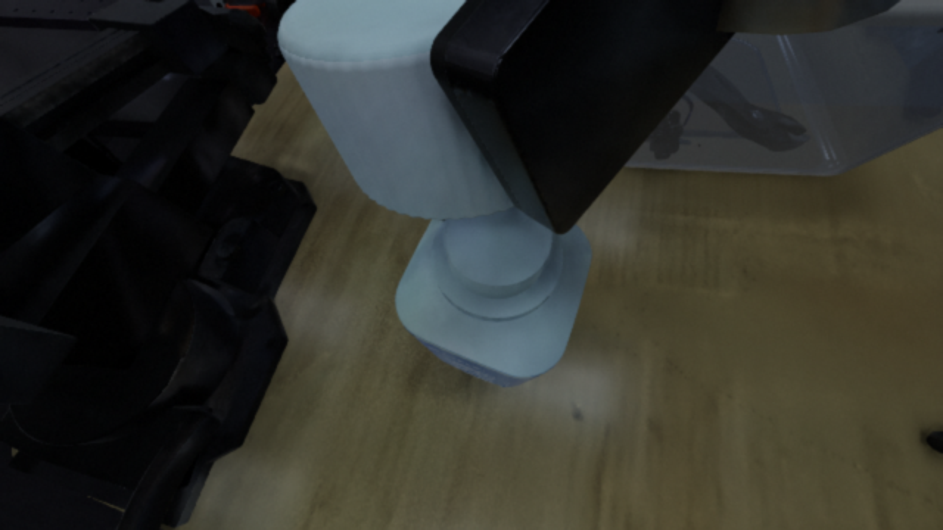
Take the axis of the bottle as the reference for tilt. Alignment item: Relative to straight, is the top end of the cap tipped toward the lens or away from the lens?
The top end is tipped 12° away from the lens.

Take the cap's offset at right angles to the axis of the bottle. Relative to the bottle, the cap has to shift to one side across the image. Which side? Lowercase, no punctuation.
right

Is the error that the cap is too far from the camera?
Yes

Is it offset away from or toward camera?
Away

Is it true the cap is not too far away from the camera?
No

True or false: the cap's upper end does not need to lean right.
false
